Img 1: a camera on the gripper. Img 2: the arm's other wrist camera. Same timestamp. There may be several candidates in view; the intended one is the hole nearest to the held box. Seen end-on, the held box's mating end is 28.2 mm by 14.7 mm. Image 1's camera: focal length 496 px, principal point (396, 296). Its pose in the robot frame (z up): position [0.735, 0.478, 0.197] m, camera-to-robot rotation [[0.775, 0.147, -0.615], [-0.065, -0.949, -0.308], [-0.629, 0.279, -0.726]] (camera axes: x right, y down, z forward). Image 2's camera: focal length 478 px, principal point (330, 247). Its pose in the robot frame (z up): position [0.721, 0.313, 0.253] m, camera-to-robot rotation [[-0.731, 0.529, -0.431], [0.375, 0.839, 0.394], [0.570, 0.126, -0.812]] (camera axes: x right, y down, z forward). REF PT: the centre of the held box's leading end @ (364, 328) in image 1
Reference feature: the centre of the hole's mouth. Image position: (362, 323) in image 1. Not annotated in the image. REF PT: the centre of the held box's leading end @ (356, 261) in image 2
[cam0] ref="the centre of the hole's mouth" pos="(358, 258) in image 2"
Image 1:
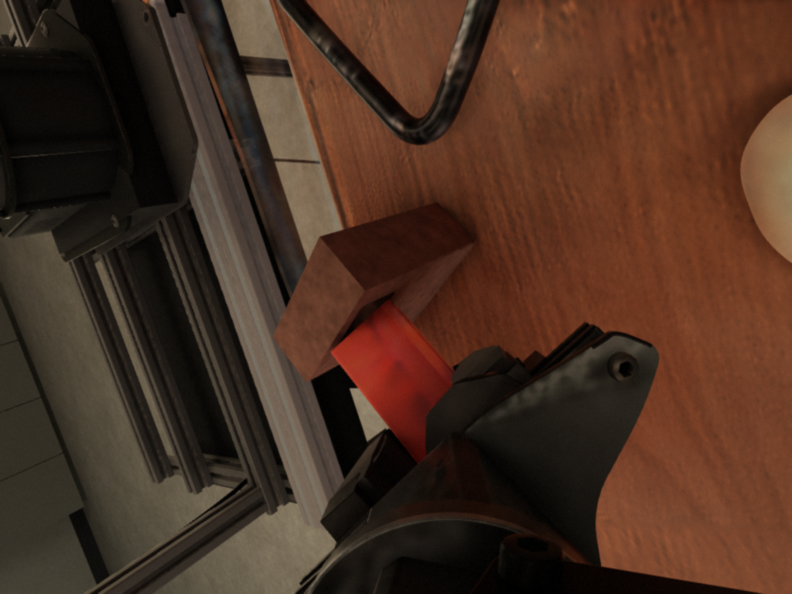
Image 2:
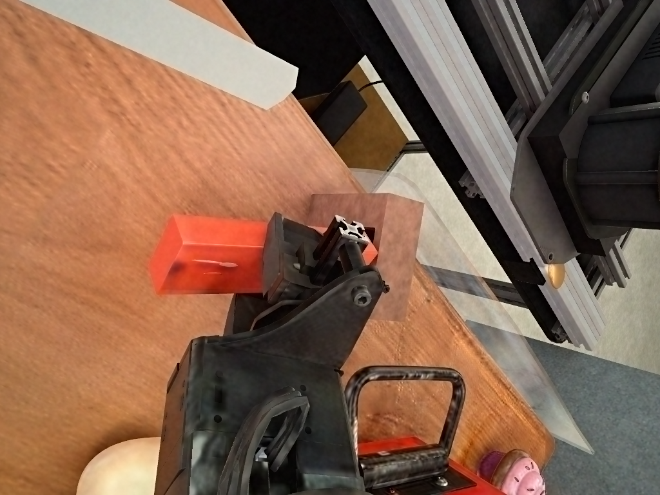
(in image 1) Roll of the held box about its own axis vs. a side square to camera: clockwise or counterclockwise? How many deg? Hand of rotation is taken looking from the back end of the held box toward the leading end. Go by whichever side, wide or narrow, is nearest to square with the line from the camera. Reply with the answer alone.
8 degrees counterclockwise
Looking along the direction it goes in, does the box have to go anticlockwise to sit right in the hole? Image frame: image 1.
Yes
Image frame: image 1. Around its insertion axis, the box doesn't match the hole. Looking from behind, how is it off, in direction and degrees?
Clockwise by 42°
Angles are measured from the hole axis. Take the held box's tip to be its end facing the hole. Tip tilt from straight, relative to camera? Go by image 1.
8° away from the camera.
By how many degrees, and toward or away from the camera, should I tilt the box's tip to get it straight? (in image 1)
8 degrees, toward the camera.
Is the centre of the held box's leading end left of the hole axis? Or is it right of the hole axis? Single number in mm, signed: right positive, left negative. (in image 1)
-0.4
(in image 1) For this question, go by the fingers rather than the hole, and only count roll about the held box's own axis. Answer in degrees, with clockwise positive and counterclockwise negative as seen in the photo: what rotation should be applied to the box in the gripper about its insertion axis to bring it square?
-6°
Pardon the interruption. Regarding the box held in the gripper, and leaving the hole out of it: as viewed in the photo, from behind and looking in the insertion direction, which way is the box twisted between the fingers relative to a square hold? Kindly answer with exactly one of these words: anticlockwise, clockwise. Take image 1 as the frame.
clockwise
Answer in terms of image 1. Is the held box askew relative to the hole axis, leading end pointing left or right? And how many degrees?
1 degree right
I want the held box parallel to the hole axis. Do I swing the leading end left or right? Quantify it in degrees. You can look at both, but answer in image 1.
1 degree left
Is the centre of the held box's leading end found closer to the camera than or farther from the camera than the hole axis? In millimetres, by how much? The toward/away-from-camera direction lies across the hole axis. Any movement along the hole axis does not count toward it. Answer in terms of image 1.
2.6 mm closer
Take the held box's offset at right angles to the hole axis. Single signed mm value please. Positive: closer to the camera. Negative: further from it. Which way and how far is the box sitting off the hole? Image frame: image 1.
2.6
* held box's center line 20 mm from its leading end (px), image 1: (398, 370)
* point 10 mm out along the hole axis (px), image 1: (379, 344)
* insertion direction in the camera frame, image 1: [-0.63, -0.73, 0.27]
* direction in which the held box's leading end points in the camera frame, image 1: [-0.60, -0.70, 0.39]
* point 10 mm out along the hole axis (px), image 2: (342, 255)
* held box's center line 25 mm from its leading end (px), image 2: (315, 259)
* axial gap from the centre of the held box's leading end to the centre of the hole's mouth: 2.6 mm
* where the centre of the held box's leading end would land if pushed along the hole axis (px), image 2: (360, 262)
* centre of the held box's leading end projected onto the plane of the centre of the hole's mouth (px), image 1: (360, 323)
